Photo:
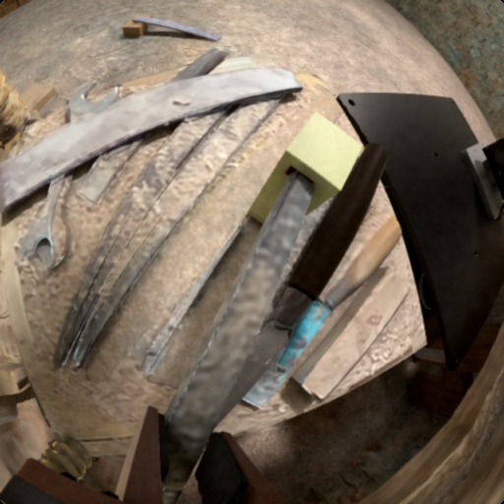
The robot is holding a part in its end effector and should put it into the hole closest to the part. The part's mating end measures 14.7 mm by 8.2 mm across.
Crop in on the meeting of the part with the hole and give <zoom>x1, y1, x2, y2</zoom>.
<zoom>250, 150, 360, 260</zoom>
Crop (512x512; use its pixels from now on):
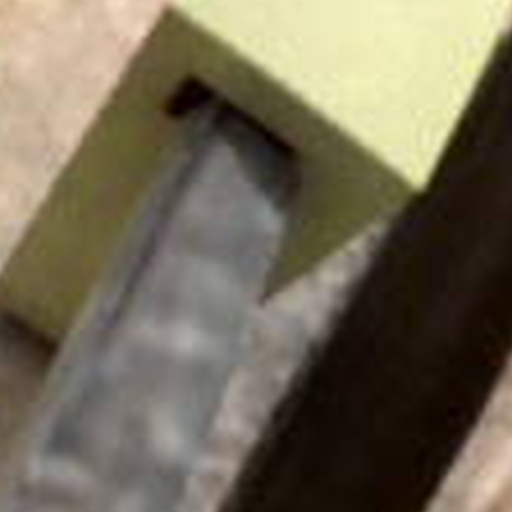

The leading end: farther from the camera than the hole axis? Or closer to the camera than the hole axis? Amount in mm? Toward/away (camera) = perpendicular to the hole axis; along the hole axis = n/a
0.3 mm closer

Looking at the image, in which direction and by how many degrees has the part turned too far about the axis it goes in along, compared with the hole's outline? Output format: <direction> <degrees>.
clockwise 15

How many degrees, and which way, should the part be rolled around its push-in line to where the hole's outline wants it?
15° counterclockwise.

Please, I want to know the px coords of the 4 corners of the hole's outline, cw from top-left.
(190, 73), (305, 157), (271, 189), (162, 111)

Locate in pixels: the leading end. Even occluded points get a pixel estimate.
(243, 142)

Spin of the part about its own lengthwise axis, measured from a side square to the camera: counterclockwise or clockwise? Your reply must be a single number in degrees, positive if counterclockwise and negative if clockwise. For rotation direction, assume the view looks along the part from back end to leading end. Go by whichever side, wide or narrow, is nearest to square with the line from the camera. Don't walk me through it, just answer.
-27

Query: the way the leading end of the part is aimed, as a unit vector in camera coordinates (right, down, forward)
[0.41, -0.86, 0.31]

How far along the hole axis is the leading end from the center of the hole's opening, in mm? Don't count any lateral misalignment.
0.6 mm

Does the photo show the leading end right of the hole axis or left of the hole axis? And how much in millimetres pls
1.6 mm right

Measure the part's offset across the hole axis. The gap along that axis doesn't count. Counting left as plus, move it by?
1.6 mm

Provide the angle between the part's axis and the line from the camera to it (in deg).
52

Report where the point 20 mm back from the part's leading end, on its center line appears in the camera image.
(183, 281)

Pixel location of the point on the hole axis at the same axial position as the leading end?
(230, 136)

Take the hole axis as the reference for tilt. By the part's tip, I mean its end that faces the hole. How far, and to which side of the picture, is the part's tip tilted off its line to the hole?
7° to the left

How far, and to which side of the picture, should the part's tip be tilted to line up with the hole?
7° to the right

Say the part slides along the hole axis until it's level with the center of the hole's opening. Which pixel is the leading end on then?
(245, 139)
